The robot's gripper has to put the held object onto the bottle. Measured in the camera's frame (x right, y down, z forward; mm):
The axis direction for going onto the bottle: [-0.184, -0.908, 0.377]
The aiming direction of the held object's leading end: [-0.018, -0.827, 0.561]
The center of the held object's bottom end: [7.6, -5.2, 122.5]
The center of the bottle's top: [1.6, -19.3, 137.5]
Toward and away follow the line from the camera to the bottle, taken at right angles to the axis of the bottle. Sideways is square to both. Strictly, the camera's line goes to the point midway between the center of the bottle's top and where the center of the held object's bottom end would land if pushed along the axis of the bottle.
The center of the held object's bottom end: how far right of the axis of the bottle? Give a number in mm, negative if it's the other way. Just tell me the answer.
3.6
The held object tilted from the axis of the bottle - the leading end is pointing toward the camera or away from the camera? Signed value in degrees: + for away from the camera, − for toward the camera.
13
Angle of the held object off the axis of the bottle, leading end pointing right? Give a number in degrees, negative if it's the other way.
8
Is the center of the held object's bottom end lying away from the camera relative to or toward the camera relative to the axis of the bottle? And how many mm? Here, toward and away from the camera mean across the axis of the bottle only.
toward, 8.1 mm
